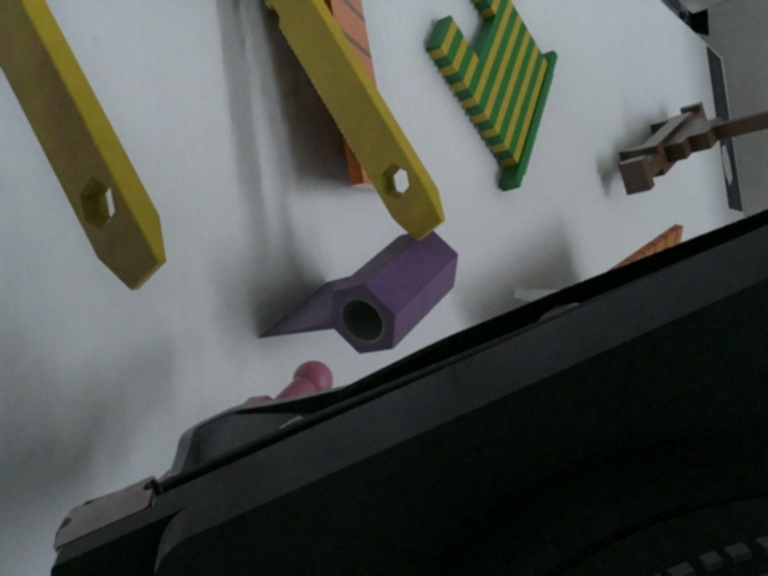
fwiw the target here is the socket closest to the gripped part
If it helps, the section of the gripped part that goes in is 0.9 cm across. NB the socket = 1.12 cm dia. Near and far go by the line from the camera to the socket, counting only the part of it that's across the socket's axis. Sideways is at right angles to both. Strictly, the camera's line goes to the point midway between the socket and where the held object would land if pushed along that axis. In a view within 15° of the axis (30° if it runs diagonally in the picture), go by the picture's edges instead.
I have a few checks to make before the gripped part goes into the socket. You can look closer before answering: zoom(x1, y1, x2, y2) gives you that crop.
zoom(290, 290, 430, 430)
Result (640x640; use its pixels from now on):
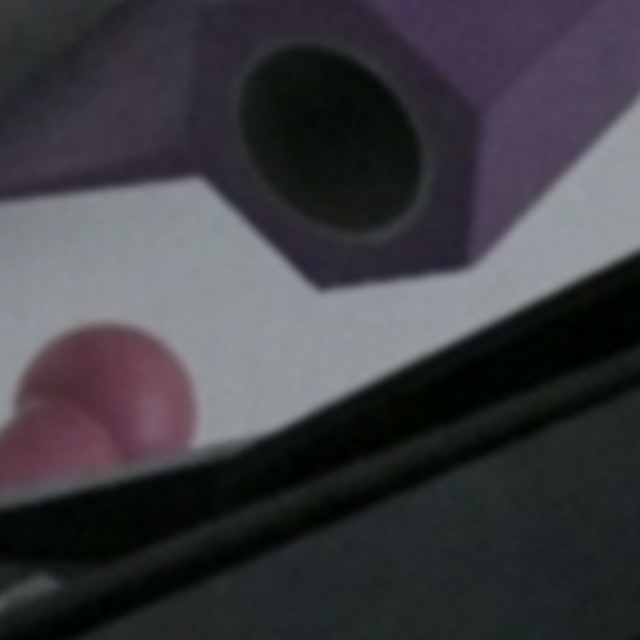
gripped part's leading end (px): [153, 367]
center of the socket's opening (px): [330, 139]
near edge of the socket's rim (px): [387, 85]
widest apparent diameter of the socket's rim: 211 px
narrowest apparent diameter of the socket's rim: 155 px
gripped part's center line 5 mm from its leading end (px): [99, 420]
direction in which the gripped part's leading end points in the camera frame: [0.48, -0.43, 0.76]
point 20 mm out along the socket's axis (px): [128, 325]
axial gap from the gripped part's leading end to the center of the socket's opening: 21 mm
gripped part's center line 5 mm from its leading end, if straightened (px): [99, 419]
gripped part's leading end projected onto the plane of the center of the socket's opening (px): [358, 174]
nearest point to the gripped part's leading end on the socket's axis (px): [123, 330]
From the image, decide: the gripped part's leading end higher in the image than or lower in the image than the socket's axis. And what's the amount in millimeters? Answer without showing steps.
lower, 2 mm
